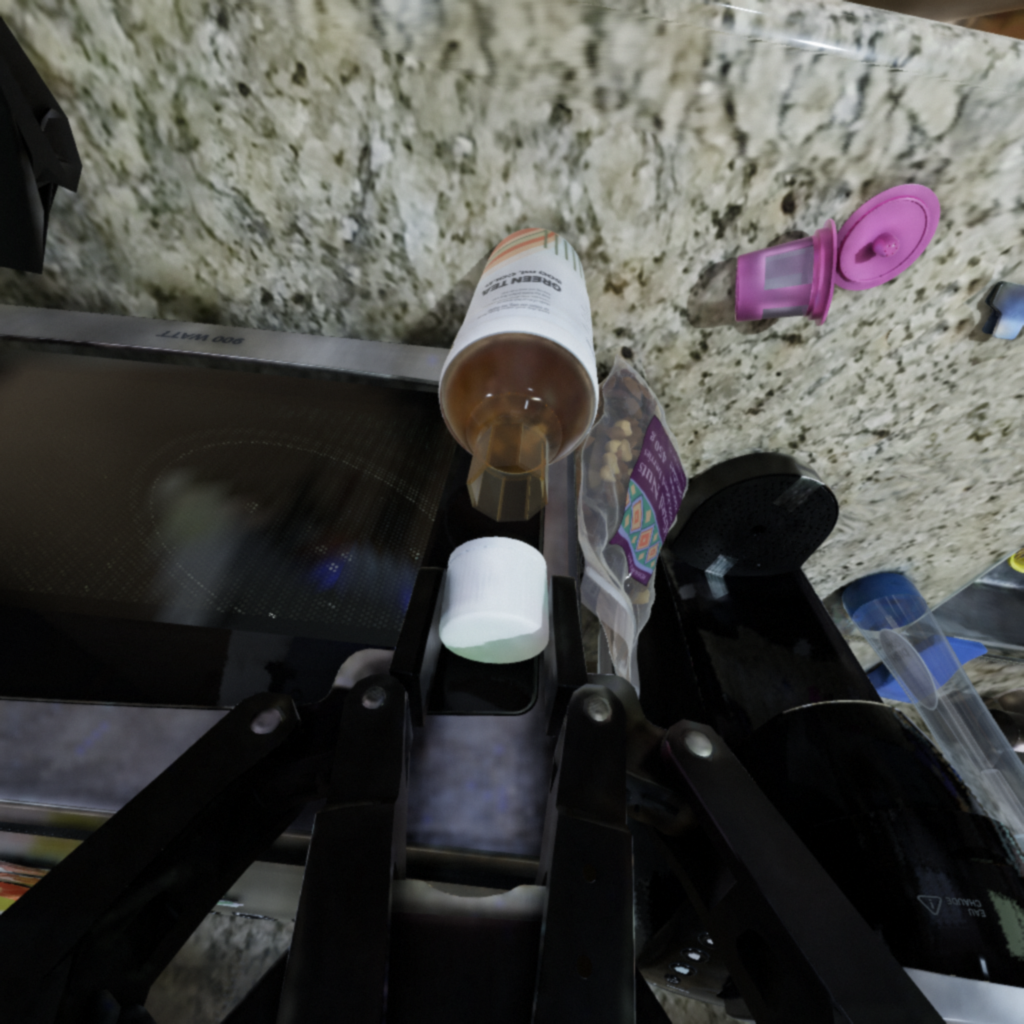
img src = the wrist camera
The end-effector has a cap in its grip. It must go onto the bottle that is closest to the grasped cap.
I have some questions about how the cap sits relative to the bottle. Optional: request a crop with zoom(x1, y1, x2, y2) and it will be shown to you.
zoom(350, 440, 600, 690)
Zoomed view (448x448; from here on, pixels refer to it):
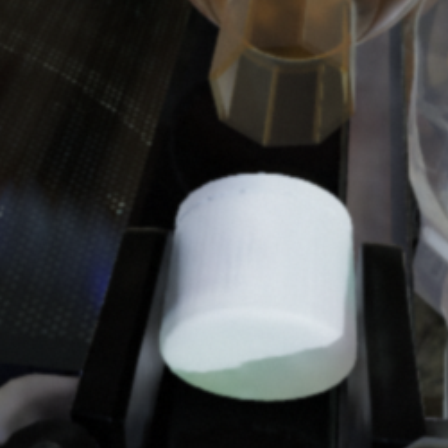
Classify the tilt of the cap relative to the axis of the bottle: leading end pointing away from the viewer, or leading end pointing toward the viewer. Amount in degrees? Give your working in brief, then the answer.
Leading end at [263, 227]
20 mm back along its center line: [254, 335]
If it were straight, that would be at [251, 329]
The difference has a component of 6.0 px away from the viewer
At about 3.54 px/mm, that's 6.0 / 3.54 = 1.7 mm
Its back end leans asin(1.7 / 20) = 5° that way, so its leading end points toward the viewer
Answer: toward, 5°
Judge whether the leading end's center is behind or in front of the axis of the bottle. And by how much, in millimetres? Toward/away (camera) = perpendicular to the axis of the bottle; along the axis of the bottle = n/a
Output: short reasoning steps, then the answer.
Leading end at [263, 227], bottle at [282, 96]
Gap along the axis ≈ 16.4 mm
Pushed straight on, it lands at [272, 159]
Its miss has a component of 63.7 px away from the viewer
Scale that way ≈ 4.03 px/mm
Offset = 63.7 / 4.03 = 15.8 mm
Answer: behind, 15.8 mm
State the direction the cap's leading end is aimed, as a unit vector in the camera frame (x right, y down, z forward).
[0.05, -0.75, 0.66]
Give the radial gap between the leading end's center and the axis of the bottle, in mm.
15.8 mm
